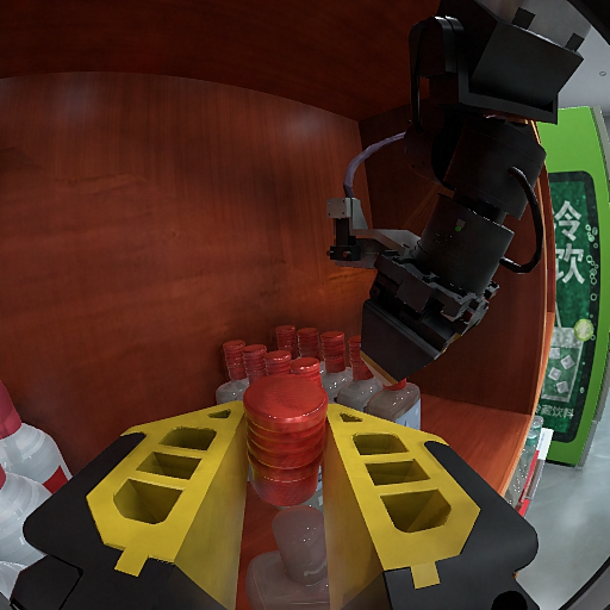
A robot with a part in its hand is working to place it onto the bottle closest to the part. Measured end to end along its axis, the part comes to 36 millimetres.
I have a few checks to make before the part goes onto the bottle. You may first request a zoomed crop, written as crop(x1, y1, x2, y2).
crop(190, 340, 410, 560)
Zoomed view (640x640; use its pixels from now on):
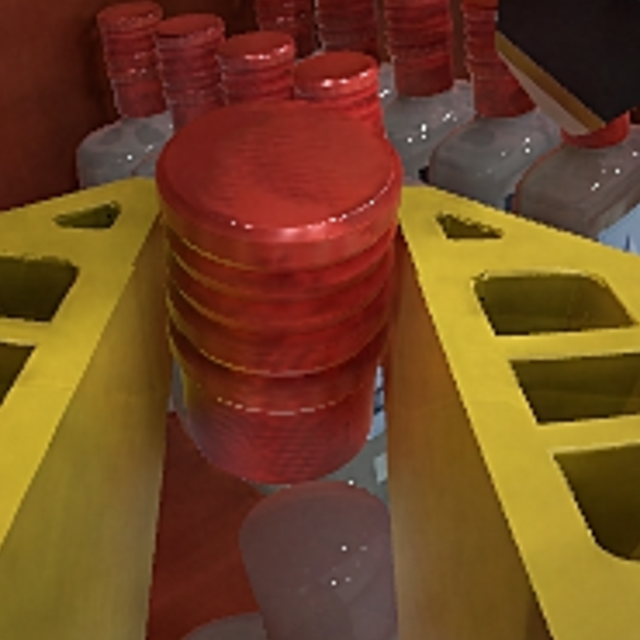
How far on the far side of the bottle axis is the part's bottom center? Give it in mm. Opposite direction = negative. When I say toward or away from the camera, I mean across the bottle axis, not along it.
4.5
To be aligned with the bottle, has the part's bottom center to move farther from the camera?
no
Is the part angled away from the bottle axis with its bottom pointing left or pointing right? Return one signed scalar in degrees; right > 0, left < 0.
-7
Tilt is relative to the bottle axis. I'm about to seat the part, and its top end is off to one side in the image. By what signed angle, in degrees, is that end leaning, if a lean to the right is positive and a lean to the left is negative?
7°
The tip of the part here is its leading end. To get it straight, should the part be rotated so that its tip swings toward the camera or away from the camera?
Toward the camera
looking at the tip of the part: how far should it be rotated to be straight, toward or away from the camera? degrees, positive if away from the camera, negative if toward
-9°
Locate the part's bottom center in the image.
[279, 416]
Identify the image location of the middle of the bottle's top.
[315, 533]
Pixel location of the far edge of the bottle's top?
[304, 481]
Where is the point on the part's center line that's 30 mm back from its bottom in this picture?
[279, 213]
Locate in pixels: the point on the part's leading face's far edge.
[269, 352]
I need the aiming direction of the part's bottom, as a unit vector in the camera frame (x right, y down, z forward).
[-0.03, 0.95, 0.30]
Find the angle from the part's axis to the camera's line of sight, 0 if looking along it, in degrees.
39°
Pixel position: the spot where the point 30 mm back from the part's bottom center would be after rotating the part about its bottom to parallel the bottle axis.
[236, 192]
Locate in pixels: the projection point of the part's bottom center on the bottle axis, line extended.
[296, 440]
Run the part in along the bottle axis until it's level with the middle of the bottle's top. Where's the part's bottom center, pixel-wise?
[300, 509]
